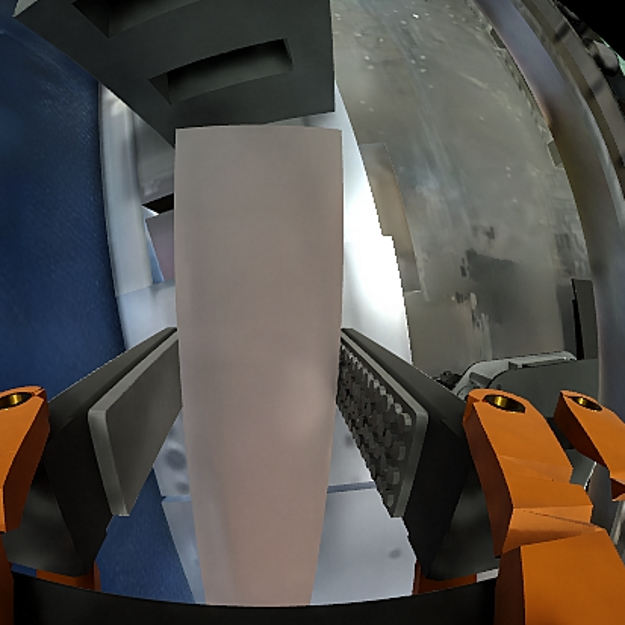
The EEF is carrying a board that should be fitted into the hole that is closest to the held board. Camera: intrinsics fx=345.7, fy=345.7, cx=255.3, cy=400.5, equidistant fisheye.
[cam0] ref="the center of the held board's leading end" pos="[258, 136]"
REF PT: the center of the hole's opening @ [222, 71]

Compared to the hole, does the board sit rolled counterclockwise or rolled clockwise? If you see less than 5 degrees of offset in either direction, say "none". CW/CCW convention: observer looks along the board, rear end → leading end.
Clockwise
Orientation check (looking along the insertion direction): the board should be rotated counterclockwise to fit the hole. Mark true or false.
True
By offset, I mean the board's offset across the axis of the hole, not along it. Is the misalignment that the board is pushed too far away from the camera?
No
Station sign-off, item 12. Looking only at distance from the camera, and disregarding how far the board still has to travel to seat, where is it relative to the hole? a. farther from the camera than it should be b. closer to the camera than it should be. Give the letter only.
b
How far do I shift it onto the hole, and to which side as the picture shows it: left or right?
6.4 mm to the left
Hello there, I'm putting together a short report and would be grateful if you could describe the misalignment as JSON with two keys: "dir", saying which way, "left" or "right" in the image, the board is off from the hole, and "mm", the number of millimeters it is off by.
{"dir": "right", "mm": 6.4}
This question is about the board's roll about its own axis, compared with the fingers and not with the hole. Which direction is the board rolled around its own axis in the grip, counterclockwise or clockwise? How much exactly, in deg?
Clockwise, 1 degree
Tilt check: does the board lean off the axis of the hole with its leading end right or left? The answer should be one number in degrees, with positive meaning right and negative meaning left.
10
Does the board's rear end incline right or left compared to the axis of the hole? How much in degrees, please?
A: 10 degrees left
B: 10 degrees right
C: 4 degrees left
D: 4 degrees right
A
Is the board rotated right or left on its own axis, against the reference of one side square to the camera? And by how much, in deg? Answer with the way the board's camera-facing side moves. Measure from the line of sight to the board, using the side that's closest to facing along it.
0 degrees
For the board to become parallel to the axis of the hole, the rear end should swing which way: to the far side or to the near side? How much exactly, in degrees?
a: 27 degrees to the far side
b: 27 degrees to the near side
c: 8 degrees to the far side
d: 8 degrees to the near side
d
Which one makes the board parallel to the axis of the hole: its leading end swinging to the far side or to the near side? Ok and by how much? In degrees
Far side, 8 degrees
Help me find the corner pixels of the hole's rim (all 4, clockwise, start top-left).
[147, 79], [286, 38], [294, 71], [170, 105]
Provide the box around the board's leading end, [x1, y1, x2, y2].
[175, 129, 341, 150]
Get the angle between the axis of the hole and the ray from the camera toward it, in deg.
46 degrees
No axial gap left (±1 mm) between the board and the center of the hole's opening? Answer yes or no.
No
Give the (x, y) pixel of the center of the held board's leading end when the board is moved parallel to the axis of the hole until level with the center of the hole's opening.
[241, 63]
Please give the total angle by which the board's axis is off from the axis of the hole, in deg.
13 degrees
